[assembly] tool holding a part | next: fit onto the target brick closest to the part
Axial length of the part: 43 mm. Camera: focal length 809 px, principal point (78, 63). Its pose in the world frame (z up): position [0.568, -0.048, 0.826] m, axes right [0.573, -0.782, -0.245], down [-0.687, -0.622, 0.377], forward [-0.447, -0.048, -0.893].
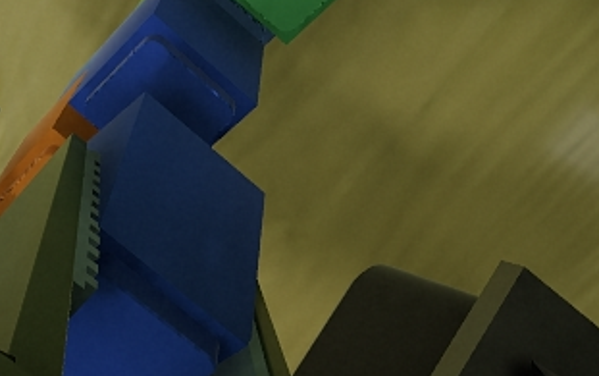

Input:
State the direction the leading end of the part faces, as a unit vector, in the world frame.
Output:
[0.12, 0.08, -0.99]

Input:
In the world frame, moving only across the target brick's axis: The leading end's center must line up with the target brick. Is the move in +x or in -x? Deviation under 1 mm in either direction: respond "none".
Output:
+x

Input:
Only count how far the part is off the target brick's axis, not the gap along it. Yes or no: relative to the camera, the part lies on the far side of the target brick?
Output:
Yes

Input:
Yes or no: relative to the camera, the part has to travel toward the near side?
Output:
Yes

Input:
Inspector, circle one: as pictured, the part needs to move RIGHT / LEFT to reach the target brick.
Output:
Left

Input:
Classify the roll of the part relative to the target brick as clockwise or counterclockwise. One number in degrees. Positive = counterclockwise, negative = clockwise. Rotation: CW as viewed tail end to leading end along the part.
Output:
-2

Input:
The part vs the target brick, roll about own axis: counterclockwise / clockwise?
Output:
clockwise

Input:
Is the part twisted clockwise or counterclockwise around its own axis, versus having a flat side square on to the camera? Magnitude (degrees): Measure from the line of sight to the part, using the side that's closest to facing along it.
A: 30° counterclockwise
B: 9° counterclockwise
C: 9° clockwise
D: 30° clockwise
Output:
D

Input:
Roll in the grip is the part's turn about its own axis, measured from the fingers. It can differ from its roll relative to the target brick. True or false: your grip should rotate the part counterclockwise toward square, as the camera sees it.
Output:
True

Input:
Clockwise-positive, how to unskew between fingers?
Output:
-2°

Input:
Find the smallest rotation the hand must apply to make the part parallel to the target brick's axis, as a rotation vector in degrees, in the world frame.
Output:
[-5, 7, 0]

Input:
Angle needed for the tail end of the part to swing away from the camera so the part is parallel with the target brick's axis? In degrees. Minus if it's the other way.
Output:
-8

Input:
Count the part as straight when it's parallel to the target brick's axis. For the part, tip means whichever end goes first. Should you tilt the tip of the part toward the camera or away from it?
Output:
away

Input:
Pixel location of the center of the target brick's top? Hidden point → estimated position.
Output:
(156, 113)

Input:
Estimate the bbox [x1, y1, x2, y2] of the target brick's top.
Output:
[76, 34, 241, 185]

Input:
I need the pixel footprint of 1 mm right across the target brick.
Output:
4.4

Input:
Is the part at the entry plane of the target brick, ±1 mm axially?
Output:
no

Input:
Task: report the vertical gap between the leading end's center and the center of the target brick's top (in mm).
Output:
23.8 mm

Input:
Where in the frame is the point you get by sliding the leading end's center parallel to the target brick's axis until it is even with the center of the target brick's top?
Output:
(169, 131)
